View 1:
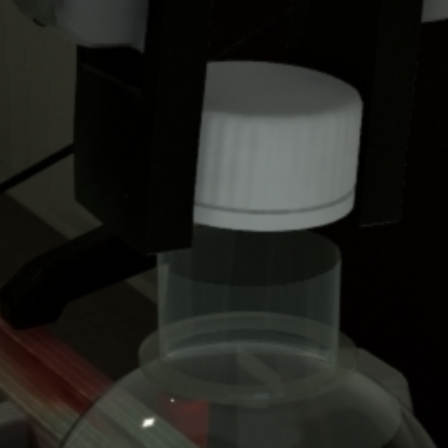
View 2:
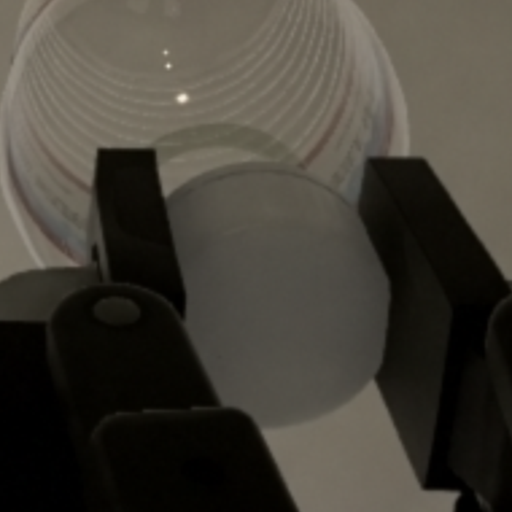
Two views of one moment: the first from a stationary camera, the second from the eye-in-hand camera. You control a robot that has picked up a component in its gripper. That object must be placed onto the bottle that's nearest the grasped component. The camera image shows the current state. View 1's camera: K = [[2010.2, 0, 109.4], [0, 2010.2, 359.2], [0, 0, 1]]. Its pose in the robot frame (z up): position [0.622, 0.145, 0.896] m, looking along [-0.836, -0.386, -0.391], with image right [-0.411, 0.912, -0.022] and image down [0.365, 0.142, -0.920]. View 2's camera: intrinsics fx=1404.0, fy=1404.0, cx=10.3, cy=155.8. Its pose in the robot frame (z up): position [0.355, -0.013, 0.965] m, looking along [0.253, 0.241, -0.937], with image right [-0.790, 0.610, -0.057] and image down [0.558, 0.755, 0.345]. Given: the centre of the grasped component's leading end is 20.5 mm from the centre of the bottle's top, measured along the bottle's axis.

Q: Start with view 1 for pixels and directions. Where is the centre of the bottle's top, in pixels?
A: x=247, y=349
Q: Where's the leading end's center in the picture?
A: x=247, y=194
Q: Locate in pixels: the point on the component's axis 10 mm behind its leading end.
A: x=253, y=122
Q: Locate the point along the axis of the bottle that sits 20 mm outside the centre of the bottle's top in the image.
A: x=248, y=209
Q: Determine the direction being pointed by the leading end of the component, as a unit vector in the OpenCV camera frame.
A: [-0.05, 0.91, 0.40]
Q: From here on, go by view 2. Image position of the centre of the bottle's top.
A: x=215, y=230
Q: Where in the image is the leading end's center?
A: x=250, y=268
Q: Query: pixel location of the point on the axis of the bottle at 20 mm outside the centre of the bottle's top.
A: x=228, y=295
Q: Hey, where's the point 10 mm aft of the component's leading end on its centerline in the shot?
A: x=264, y=309
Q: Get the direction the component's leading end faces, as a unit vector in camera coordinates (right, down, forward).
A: [0.00, -0.39, 0.92]
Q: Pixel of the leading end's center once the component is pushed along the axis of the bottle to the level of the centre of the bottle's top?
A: x=234, y=203
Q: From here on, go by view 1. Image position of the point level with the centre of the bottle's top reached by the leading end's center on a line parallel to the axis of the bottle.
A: x=247, y=336
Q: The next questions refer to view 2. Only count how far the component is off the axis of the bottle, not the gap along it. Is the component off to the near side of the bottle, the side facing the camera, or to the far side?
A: near
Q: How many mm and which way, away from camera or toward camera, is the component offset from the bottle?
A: 3 mm toward the camera.
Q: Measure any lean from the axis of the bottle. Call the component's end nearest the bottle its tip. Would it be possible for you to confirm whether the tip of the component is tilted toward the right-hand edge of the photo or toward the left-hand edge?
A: It is tilted toward the left-hand edge.
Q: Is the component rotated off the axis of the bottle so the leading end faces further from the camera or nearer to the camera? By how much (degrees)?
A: Nearer, 3.4°
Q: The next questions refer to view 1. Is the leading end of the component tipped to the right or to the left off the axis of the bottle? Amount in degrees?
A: Left, 4.2°
